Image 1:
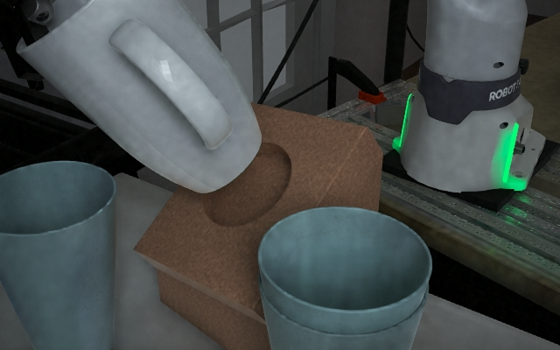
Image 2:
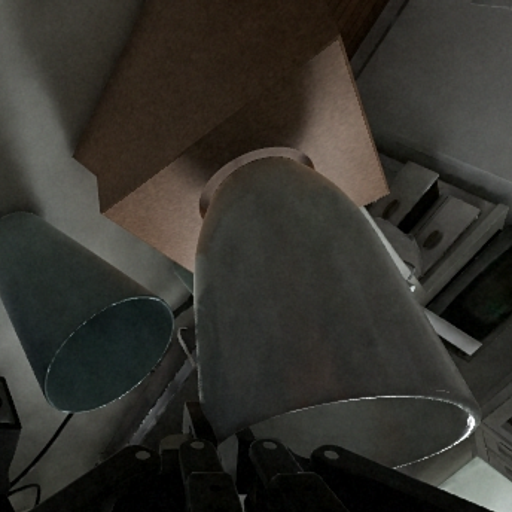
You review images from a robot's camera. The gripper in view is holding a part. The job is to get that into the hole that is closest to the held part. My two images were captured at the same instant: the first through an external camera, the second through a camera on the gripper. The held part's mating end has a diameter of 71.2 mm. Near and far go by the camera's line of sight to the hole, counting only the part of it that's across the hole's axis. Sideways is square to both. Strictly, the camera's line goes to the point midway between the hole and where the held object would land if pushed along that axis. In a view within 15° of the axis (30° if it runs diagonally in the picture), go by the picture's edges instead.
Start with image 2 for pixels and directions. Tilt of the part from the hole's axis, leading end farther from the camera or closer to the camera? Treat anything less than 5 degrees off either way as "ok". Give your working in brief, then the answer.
Leading end at (261, 207)
50 mm back along its center line: (278, 268)
If it were straight, that would be at (281, 280)
The difference has a component of 10.1 px closer to the camera
At about 0.89 px/mm, that's 10.1 / 0.89 = 11.3 mm
Its rear end leans asin(11.3 / 50) = 13° that way, so its leading end points farther from the camera
Answer: Farther
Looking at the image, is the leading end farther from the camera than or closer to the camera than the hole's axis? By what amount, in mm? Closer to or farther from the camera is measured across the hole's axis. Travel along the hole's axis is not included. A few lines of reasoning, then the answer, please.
Image 2: leading end at (261, 207), hole at (255, 196)
Image 1: leading end at (227, 160), hole at (246, 182)
Let g be the gap along the axis, d the offset away from image 2's camera, and s the offset to the right in image 2
s ≈ 1.5 mm
In image 2 it looks 6.8 mm out along the axis: 0.78 g + 0.63 d = 6.8
In image 1 it looks 20.4 mm out along the axis: 0.75 g - 0.66 d + 0.07 s = 20.4
Solving: g = 17.5 mm, d = -10.9 mm
Answer: Closer, 10.9 mm
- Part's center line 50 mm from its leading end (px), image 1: (181, 110)
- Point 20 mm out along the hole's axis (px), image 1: (231, 166)
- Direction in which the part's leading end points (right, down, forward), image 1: [0.57, 0.66, 0.50]
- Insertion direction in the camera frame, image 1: [0.46, 0.57, 0.68]
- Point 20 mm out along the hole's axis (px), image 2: (262, 222)
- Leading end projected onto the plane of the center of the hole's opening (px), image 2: (254, 183)
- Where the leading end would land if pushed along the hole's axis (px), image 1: (239, 175)
